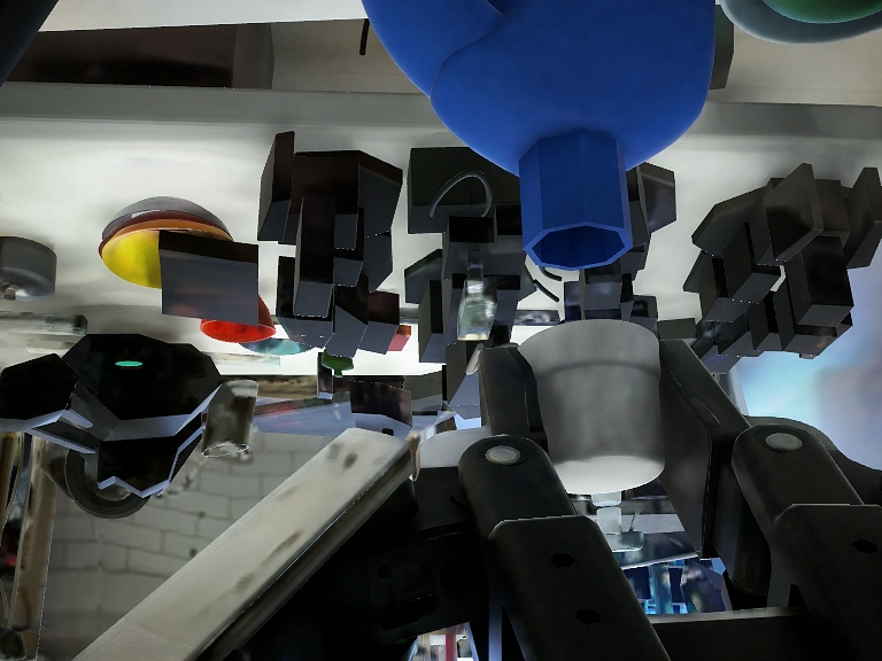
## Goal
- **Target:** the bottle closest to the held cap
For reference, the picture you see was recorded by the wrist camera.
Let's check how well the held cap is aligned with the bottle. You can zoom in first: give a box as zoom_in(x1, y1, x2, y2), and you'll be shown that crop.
zoom_in(340, 150, 780, 590)
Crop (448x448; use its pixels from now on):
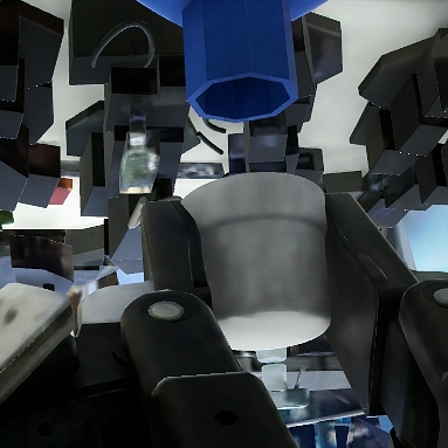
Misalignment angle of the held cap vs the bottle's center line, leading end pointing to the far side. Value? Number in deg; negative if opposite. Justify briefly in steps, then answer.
If it were straight, the held cap would be seen about 70° from end-on
It's seen about 65° from end-on
Its back end leans 70 - 65 = 5° to the near side, so its leading end points to the far side
Final answer: +5
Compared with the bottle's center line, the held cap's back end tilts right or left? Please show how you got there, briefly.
Leading end at (250, 205)
20 mm back along its center line: (263, 315)
If it were straight, that would be at (258, 318)
The difference has a component of 4.4 px right
At about 6.13 px/mm, that's 4.4 / 6.13 = 0.7 mm
Its back end leans asin(0.7 / 20) = 2° that way, so its leading end points left
Final answer: right
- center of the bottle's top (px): (242, 98)
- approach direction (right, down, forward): [-0.02, -0.93, 0.37]
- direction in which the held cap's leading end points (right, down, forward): [-0.04, -0.89, 0.46]
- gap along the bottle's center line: 20.6 mm
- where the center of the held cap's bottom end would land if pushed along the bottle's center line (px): (241, 98)
